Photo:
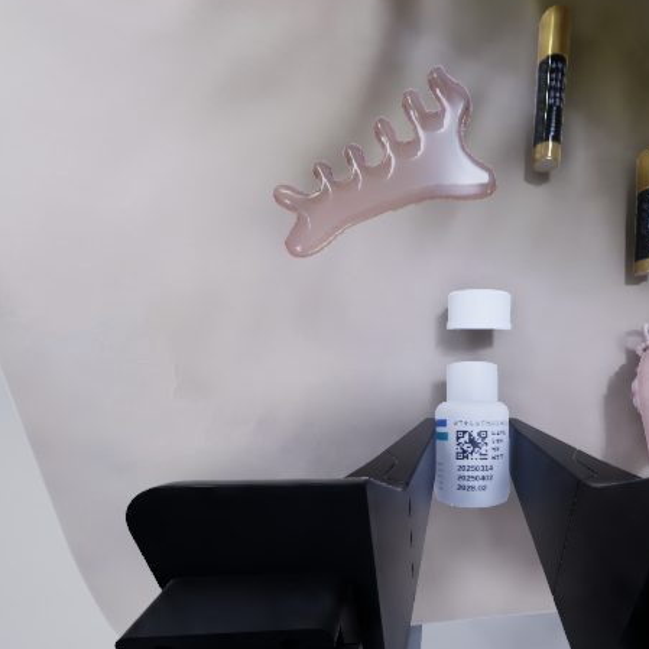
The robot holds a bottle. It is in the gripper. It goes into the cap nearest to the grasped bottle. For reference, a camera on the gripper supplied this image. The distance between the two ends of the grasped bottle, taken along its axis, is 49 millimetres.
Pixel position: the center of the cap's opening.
(478, 329)
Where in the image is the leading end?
(472, 366)
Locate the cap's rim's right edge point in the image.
(505, 329)
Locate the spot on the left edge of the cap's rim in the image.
(451, 329)
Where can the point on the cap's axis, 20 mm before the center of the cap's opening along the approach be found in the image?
(477, 380)
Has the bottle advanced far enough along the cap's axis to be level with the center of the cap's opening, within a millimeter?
No
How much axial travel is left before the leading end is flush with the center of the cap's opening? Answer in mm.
13.9 mm
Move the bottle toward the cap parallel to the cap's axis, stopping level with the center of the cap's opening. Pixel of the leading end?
(472, 328)
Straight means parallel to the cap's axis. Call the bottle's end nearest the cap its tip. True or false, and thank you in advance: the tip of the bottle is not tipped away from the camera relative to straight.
False
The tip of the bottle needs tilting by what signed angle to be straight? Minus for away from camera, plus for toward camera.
+17°
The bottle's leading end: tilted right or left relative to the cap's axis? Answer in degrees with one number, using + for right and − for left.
-1
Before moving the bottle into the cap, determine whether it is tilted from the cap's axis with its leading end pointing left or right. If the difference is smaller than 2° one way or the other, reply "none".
none
